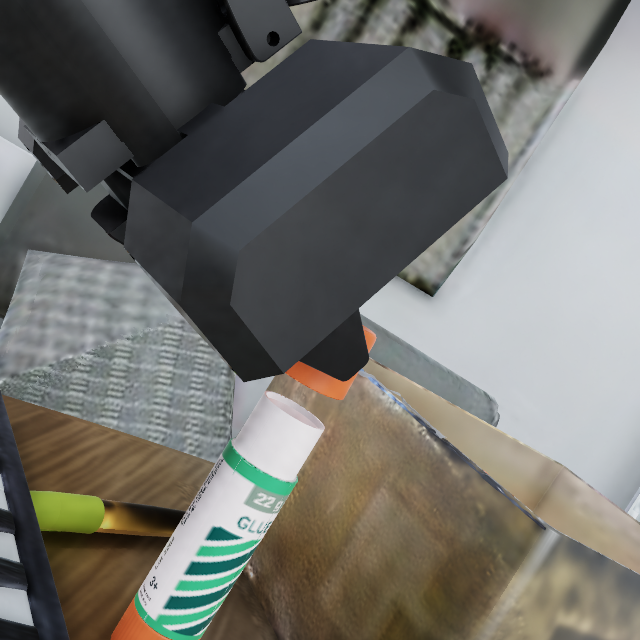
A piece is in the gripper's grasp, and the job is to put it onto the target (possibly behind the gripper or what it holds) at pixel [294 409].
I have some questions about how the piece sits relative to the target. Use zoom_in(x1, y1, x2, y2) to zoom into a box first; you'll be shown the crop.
zoom_in(250, 330, 380, 460)
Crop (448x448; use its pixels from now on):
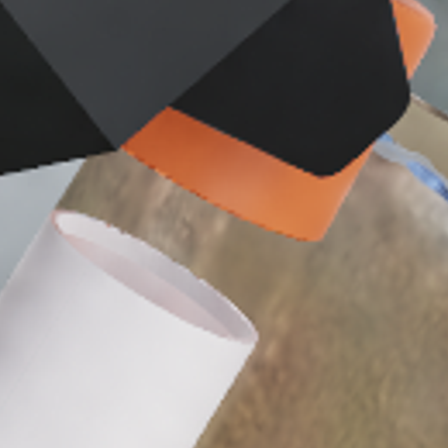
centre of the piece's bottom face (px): (200, 171)
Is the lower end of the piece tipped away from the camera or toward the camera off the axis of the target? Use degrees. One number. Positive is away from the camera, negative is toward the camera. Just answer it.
0
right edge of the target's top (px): (259, 340)
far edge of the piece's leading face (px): (211, 153)
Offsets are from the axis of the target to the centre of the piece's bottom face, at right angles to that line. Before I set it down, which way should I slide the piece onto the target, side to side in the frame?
Right
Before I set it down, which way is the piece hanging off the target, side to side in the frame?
Left
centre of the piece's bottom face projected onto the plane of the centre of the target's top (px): (140, 268)
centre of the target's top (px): (154, 275)
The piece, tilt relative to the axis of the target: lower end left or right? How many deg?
right, 2 deg
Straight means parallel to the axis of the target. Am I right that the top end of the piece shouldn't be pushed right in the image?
No
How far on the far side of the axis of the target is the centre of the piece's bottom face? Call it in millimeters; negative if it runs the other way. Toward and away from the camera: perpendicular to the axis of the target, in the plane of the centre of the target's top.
-0.8
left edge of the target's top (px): (49, 210)
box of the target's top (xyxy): [49, 209, 259, 343]
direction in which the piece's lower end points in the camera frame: [-0.48, 0.87, 0.08]
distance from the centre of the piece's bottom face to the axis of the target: 1.6 mm
